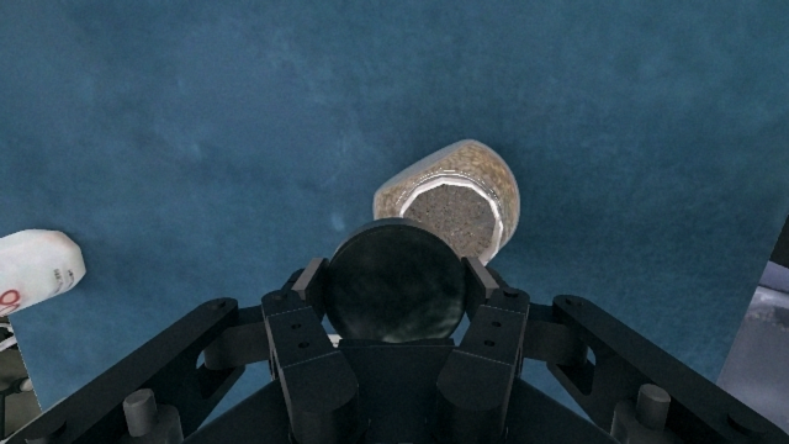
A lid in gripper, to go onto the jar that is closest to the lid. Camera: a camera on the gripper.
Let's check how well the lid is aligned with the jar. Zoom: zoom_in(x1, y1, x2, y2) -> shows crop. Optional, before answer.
zoom_in(240, 60, 570, 390)
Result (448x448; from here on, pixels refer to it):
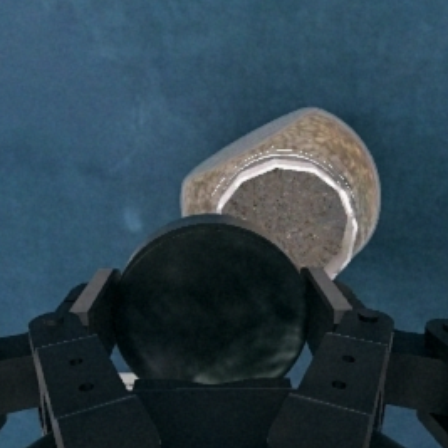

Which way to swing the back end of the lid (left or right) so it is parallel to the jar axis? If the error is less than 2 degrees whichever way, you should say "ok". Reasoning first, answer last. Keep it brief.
Leading end at (210, 301)
10 mm back along its center line: (210, 314)
If it were straight, that would be at (207, 316)
The difference has a component of 3.1 px right
At about 3.07 px/mm, that's 3.1 / 3.07 = 1.0 mm
Its back end leans asin(1.0 / 10) = 6° that way, so its leading end points left
Answer: Left

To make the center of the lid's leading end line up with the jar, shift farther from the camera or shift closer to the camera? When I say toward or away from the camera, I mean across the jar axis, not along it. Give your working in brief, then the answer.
Leading end at (210, 301), jar at (283, 235)
Gap along the axis ≈ 30.0 mm
Pushed straight on, it lands at (217, 267)
Its miss has a component of 34.1 px farther from the camera
Scale that way ≈ 2.32 px/mm
Offset = 34.1 / 2.32 = 14.7 mm
Answer: Closer

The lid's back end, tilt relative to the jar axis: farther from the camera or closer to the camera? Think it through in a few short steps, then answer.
If it were straight, the lid would be seen about 28° from end-on
It's seen about 24° from end-on
Its back end leans 28 - 24 = 4° closer to the camera, so its leading end points farther from the camera
Answer: Closer
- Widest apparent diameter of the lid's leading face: 182 px
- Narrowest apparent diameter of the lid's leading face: 168 px
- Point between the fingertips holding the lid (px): (210, 295)
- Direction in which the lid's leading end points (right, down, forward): [-0.01, -0.23, 0.97]
